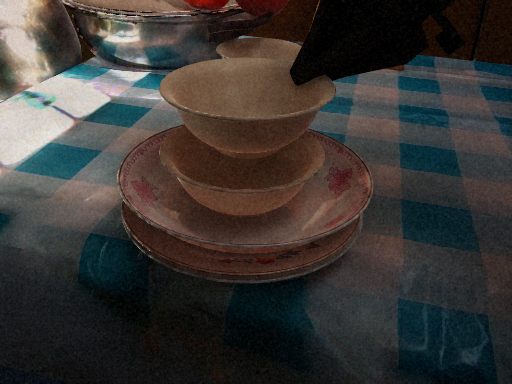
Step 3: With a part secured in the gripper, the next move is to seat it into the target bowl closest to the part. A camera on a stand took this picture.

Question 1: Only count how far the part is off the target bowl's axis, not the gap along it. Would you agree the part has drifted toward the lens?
No
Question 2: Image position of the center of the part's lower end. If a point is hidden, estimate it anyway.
[247, 142]
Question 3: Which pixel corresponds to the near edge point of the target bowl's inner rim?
[241, 188]
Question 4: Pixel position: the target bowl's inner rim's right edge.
[319, 150]
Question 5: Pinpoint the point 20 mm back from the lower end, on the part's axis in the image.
[247, 116]
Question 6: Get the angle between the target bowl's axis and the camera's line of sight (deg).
63
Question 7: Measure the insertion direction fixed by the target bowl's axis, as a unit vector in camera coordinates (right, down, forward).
[-0.04, 0.84, 0.54]
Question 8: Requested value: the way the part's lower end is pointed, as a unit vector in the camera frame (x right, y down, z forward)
[-0.01, 0.84, 0.54]
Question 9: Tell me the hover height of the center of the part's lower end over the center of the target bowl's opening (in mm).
2.9
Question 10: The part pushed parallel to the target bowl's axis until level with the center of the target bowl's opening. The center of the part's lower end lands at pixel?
[247, 146]
